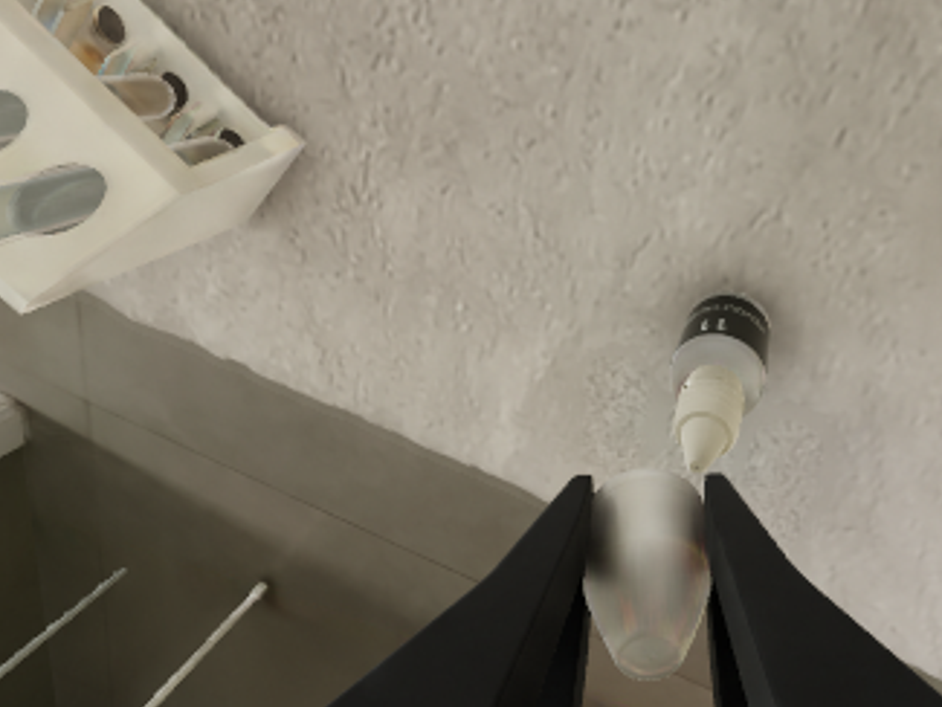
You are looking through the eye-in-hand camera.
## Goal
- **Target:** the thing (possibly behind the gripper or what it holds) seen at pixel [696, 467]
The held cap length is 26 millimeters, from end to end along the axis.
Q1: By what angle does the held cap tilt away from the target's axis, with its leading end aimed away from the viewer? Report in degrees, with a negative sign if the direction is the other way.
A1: 4

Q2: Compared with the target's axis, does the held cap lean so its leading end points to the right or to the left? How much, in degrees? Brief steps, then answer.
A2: Leading end at (646, 514)
20 mm back along its center line: (648, 620)
If it were straight, that would be at (610, 619)
The difference has a component of 37.5 px to the right
At about 7.32 px/mm, that's 37.5 / 7.32 = 5.1 mm
Its rear end leans asin(5.1 / 20) = 15° that way, so its leading end points to the left
So: left, 15 deg

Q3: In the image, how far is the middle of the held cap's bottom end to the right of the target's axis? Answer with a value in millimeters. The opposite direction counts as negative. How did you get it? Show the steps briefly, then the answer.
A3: Leading end at (646, 514), target at (696, 467)
Gap along the axis ≈ 15.7 mm
Pushed straight on, it lands at (667, 453)
Its miss has a component of 31.9 px to the left
Scale that way ≈ 5.41 px/mm
Offset = 31.9 / 5.41 = 5.9 mm
So: -5.9

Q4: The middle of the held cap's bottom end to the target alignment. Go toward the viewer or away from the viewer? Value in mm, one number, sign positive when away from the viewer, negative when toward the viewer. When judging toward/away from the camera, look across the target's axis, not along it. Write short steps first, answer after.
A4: Leading end at (646, 514), target at (696, 467)
Gap along the axis ≈ 15.7 mm
Pushed straight on, it lands at (667, 453)
Its miss has a component of 3.5 px toward the viewer
Scale that way ≈ 4.25 px/mm
Offset = 3.5 / 4.25 = 0.8 mm
So: 0.8
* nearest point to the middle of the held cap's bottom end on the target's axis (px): (679, 529)
